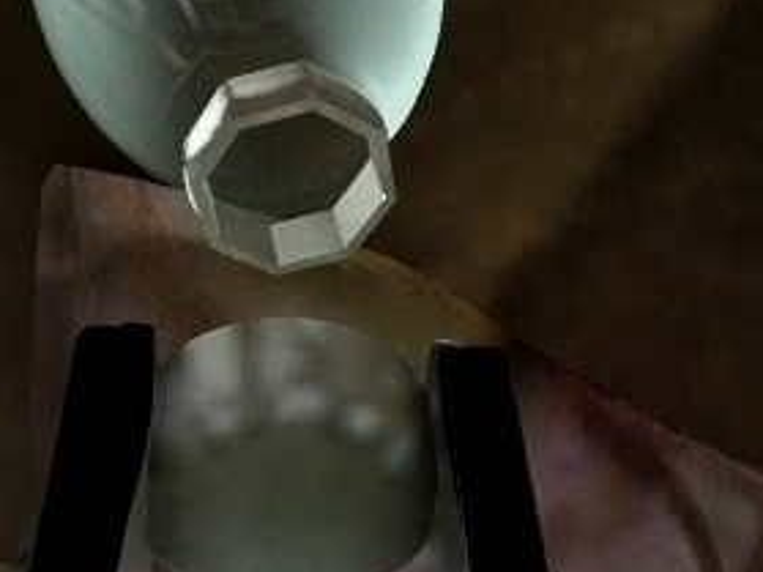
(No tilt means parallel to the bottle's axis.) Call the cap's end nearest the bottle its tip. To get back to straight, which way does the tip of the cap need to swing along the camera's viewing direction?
Toward the camera
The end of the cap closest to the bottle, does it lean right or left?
It leans right.
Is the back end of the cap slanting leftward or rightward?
It slants leftward.
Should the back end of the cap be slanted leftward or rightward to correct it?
It should be slanted rightward.
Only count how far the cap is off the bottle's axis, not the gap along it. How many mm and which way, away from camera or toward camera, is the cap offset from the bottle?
3.7 mm away from the camera.
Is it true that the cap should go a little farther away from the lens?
No
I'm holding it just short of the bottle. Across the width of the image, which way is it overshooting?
To the left.
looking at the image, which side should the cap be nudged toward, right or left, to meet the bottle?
right
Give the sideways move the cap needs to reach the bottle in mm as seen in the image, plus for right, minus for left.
+6.3 mm
